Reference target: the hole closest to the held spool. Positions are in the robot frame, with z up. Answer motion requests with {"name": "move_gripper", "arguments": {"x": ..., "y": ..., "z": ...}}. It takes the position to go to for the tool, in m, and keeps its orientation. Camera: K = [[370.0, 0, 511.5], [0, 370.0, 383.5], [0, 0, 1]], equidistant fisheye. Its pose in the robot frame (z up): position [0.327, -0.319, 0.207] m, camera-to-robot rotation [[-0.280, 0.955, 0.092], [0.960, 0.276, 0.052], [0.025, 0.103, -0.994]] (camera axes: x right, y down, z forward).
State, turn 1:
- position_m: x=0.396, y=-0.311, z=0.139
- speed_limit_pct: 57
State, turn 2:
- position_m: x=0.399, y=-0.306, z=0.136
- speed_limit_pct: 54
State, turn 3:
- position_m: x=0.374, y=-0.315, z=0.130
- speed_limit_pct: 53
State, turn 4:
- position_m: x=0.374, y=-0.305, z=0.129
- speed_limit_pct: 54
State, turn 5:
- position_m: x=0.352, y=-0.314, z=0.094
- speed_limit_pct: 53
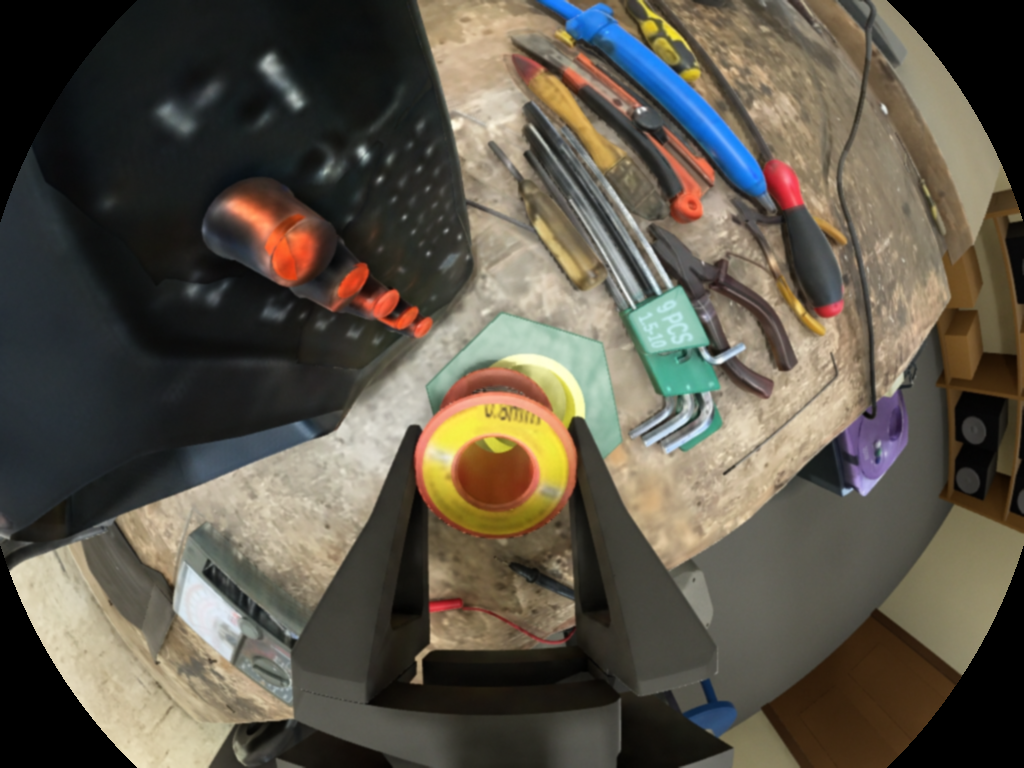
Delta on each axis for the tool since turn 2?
x=-0.047, y=-0.008, z=-0.042
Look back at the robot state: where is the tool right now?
x=0.352, y=-0.314, z=0.094
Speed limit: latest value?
53%
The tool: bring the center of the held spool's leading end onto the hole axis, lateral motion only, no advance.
{"name": "move_gripper", "arguments": {"x": 0.349, "y": -0.300, "z": 0.094}}
